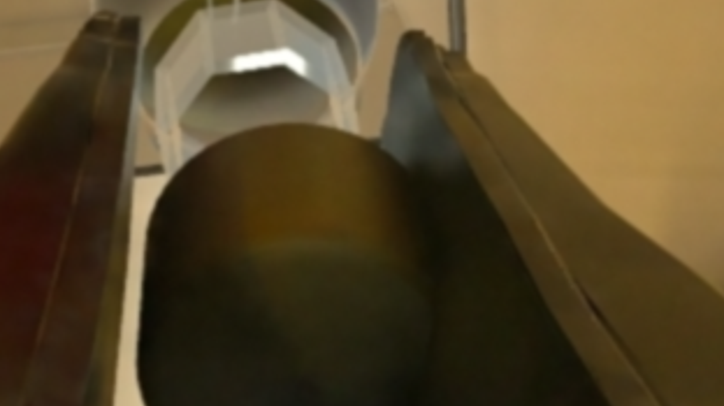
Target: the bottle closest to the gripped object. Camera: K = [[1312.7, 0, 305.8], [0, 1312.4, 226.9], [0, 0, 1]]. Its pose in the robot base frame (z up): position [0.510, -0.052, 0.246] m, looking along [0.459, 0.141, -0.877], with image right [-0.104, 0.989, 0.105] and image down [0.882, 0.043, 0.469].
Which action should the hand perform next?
Tilt the gripped object's rear end 3° right and 4° towards the camera, pivoting on its leading end. Shift the gripped object 5.2 mm towards the camera. Then push it straight on.
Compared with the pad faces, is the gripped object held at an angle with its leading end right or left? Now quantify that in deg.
left, 1°
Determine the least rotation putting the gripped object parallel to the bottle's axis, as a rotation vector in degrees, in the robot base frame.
[-2, -4, 0]
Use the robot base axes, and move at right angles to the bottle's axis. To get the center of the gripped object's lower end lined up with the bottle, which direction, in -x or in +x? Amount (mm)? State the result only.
-x, 4.8 mm
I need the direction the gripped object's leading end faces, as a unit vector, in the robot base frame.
[-0.08, 0.04, -1.00]
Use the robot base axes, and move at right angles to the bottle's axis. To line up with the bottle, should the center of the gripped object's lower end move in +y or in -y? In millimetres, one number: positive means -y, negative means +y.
2.2
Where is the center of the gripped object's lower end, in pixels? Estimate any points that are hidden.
[290, 248]
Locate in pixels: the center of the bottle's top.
[261, 147]
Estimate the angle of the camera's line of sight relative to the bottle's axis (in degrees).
25°
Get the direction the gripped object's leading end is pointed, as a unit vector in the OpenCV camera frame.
[-0.06, -0.53, 0.84]
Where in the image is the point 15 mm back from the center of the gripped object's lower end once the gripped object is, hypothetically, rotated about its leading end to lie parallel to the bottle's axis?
[307, 335]
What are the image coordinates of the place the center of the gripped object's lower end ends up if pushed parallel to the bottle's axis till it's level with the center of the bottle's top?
[279, 191]
